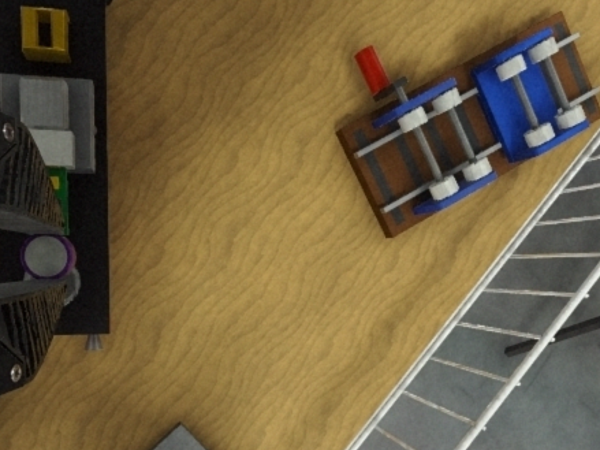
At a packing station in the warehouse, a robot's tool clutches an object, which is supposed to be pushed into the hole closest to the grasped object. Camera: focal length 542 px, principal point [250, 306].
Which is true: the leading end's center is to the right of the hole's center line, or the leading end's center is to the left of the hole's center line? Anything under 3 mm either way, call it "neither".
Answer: right
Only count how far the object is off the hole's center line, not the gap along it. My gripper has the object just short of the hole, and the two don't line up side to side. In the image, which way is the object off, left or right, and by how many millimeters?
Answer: Right, 5 mm
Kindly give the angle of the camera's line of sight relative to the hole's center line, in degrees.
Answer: 9°
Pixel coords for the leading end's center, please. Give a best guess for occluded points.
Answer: [51, 256]
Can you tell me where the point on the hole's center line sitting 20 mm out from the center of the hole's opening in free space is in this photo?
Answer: [43, 283]
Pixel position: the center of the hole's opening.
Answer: [51, 282]
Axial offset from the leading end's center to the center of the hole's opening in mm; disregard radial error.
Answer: Unclear from nearly end-on: probably 12 to 38 mm. A side view would settle it.
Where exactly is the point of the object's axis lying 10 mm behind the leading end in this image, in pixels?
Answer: [46, 256]
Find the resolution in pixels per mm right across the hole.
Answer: 2.4
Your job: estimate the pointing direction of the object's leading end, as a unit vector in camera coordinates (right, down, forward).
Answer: [-0.16, -0.08, 0.98]
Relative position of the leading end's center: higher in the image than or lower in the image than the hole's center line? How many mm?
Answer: higher, 11 mm
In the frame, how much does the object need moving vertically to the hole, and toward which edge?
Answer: 11 mm, toward the bottom edge
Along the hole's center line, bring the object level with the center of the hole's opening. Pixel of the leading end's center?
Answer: [63, 257]
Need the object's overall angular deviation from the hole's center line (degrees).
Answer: 2°
